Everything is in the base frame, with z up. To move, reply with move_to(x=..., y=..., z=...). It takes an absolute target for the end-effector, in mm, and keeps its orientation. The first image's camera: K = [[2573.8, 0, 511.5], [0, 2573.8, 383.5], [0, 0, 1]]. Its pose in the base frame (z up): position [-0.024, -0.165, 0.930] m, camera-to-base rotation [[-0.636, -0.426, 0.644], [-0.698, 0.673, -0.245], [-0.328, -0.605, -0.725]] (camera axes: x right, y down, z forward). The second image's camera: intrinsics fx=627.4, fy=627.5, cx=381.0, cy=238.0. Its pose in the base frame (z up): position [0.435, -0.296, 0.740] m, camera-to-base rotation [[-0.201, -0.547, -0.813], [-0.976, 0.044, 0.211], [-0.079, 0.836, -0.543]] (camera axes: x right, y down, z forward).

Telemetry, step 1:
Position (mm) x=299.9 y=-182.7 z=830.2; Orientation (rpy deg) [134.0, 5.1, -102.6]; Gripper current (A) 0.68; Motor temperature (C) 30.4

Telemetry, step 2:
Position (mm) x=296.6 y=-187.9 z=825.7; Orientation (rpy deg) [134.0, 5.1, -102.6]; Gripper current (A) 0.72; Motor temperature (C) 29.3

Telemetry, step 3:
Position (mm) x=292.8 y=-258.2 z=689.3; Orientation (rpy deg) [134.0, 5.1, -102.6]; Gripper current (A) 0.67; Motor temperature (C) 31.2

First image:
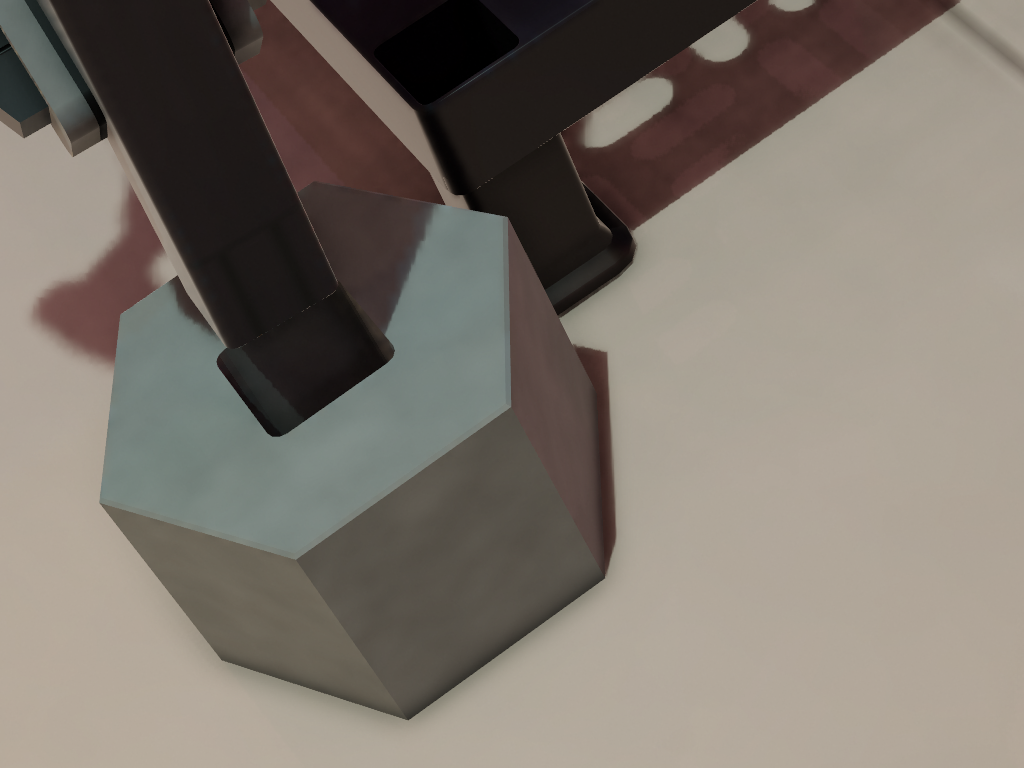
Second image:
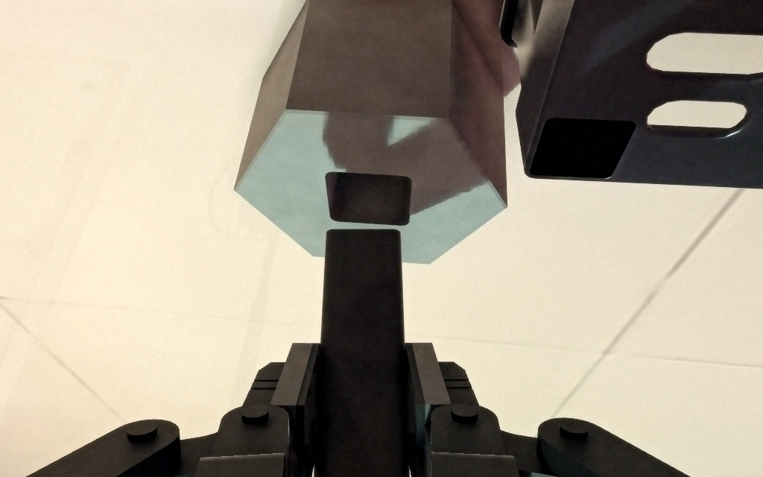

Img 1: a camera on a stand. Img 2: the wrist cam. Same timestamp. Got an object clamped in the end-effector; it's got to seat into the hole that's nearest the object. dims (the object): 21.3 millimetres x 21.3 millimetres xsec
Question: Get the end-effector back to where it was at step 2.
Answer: move_to(x=296.6, y=-187.9, z=825.7)

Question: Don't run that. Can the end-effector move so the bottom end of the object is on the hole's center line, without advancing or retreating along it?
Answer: move_to(x=292.9, y=-258.2, z=689.3)
